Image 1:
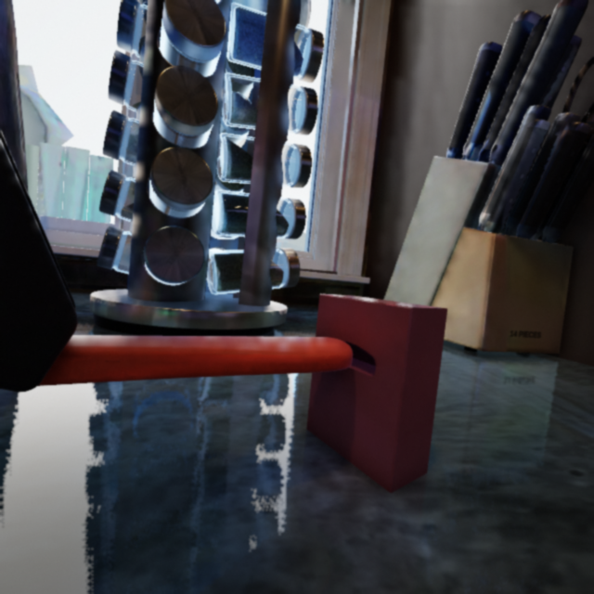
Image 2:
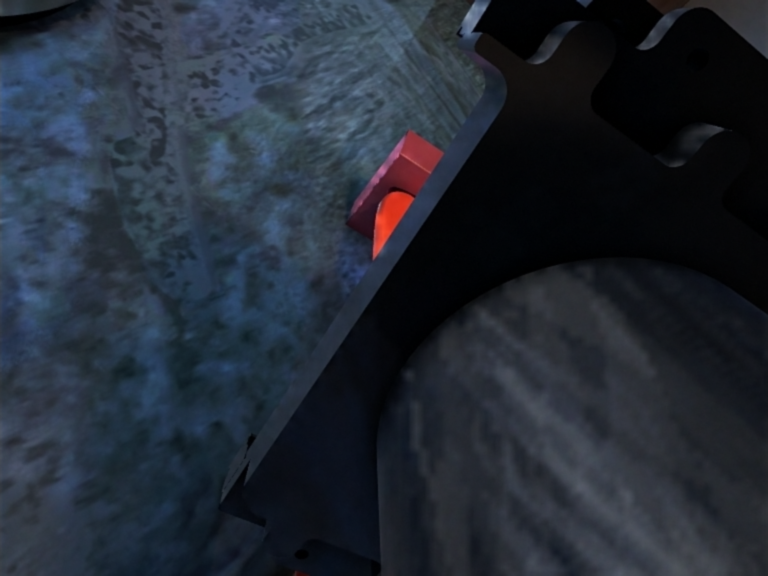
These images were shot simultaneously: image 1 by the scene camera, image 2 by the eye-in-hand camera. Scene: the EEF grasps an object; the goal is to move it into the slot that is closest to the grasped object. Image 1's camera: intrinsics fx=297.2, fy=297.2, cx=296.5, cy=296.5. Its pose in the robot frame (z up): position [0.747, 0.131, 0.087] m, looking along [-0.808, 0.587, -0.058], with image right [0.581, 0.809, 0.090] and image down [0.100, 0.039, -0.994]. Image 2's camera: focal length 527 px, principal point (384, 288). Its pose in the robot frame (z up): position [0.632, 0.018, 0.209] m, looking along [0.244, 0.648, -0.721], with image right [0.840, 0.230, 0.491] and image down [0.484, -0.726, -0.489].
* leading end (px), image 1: (339, 349)
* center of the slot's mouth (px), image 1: (347, 354)
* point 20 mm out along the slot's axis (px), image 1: (298, 359)
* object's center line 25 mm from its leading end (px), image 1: (279, 351)
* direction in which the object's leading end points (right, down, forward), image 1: [0.76, 0.09, 0.65]
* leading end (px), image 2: (407, 198)
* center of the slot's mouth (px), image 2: (411, 201)
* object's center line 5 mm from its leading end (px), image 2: (405, 205)
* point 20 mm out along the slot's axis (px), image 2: (401, 231)
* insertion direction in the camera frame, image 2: [0.23, -0.73, 0.65]
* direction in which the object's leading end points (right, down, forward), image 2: [0.14, -0.73, 0.67]
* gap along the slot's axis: 1.2 mm
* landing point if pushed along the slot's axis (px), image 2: (407, 197)
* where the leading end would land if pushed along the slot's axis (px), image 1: (342, 349)
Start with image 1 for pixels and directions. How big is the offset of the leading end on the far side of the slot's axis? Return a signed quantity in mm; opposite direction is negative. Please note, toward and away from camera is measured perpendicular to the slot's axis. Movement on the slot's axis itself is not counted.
2.2
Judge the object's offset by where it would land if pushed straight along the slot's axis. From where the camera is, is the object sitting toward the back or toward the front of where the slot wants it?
back
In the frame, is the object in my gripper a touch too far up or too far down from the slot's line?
up
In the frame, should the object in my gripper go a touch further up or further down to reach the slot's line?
down
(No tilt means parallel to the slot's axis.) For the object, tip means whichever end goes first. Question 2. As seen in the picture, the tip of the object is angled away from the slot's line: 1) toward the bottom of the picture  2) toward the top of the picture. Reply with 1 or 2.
1
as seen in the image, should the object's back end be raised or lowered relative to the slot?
it should be lowered.
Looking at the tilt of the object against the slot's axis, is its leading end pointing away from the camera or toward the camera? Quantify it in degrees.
away, 5°
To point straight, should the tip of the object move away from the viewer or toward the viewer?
toward
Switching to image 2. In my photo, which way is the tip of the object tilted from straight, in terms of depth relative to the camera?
Away from the camera
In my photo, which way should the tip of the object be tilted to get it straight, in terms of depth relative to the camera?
Toward the camera
